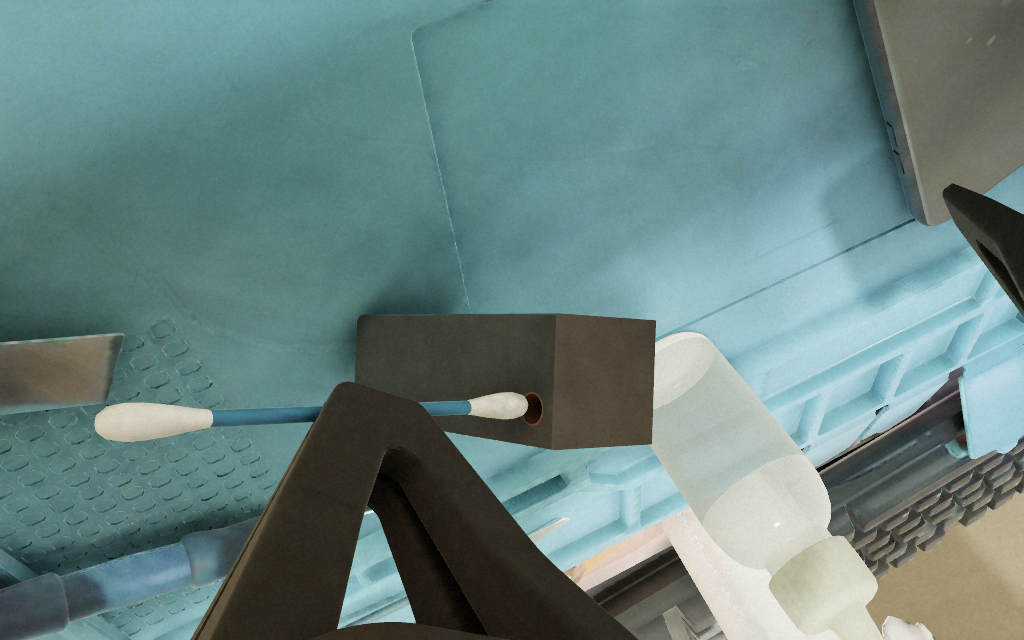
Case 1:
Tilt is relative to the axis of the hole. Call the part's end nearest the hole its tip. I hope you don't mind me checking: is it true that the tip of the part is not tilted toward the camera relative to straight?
Yes

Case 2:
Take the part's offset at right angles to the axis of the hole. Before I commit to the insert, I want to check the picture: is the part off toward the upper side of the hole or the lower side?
It's off toward the upper side in the picture.

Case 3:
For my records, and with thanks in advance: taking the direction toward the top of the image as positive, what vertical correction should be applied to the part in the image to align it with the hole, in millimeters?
-0.7 mm

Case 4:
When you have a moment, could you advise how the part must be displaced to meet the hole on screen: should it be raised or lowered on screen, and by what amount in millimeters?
Lowered, 0.7 mm
